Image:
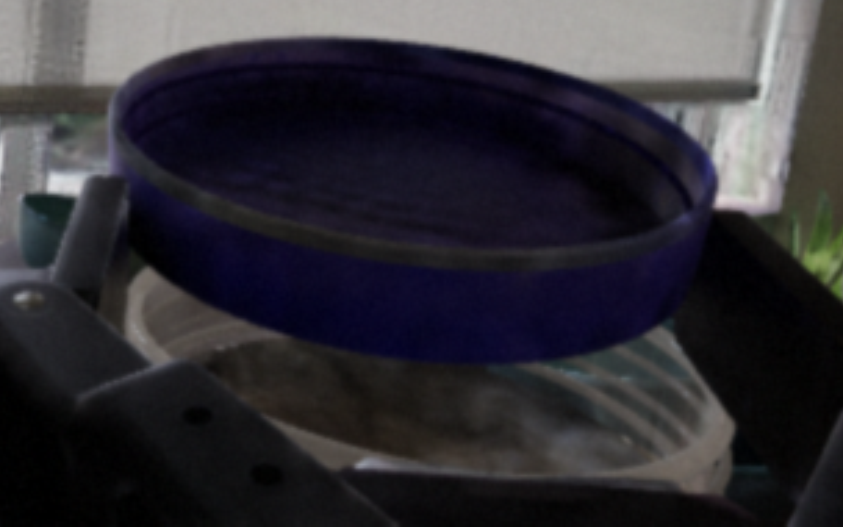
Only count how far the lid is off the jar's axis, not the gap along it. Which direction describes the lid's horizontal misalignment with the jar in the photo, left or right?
Left
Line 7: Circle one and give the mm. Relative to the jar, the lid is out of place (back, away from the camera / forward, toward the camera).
Back, away from the camera, 10 mm
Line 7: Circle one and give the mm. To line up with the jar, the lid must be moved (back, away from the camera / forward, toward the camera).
Forward, toward the camera, 10 mm
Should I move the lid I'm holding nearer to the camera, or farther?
I should move it nearer.
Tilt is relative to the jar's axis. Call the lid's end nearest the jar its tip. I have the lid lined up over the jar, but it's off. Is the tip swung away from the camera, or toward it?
Away from the camera.
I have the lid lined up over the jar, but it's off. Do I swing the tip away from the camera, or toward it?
Toward the camera.
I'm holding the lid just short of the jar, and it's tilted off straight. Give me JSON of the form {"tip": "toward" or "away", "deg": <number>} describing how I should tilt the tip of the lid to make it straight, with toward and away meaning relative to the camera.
{"tip": "toward", "deg": 9}
